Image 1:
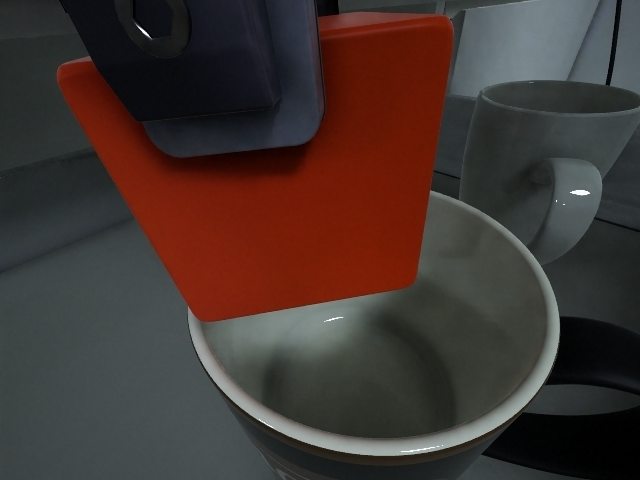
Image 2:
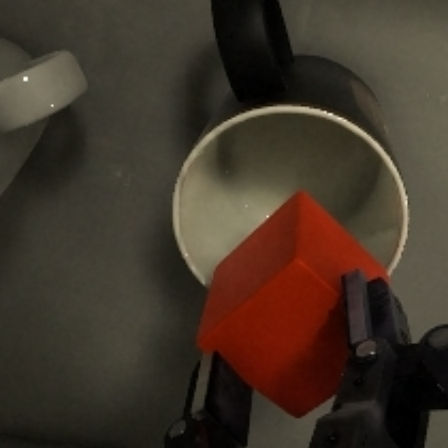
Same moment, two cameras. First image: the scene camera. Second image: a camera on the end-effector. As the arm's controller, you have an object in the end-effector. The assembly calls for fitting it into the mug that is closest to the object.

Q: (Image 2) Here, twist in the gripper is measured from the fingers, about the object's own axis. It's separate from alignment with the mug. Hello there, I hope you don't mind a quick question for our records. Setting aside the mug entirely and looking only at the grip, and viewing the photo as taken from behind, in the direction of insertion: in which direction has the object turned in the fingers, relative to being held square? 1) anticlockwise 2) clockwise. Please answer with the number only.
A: 1
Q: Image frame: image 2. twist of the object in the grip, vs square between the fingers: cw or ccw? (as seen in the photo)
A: ccw
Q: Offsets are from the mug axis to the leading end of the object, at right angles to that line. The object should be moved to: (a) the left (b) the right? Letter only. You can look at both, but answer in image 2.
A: a
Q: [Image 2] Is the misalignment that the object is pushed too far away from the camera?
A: Yes
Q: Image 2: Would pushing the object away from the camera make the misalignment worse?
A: Yes
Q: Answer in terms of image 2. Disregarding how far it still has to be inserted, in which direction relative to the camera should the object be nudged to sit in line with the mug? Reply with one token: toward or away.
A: toward
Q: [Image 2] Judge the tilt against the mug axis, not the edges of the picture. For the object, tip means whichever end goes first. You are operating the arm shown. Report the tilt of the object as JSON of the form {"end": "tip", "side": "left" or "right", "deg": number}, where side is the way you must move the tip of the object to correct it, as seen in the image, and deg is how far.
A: {"end": "tip", "side": "right", "deg": 2}
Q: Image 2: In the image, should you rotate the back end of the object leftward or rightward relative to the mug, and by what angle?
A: Leftward, 2°
